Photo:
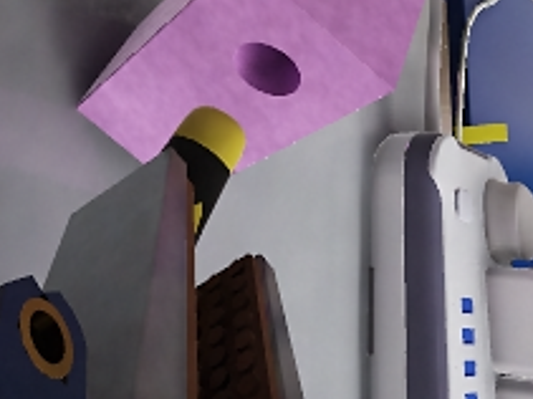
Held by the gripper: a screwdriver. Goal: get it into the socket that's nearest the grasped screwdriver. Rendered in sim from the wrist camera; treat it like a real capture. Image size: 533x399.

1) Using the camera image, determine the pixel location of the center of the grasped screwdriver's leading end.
[224, 117]
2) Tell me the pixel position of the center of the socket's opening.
[266, 69]
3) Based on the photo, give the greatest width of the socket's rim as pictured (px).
73 px
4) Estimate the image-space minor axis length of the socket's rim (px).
46 px
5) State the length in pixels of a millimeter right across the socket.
4.7
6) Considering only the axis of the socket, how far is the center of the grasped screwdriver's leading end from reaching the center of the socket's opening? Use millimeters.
14.2 mm
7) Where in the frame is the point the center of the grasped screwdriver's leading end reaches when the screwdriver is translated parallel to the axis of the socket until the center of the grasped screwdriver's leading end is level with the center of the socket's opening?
[251, 68]
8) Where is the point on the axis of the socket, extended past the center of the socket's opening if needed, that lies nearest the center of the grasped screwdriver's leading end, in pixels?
[240, 119]
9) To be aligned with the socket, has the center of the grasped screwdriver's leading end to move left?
No
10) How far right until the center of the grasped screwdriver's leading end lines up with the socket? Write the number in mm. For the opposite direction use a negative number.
2.9
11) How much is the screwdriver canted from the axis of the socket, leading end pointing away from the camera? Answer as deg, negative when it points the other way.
-13.7
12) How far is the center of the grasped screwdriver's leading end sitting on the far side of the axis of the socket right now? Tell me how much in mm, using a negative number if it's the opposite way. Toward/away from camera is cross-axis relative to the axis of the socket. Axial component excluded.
2.2
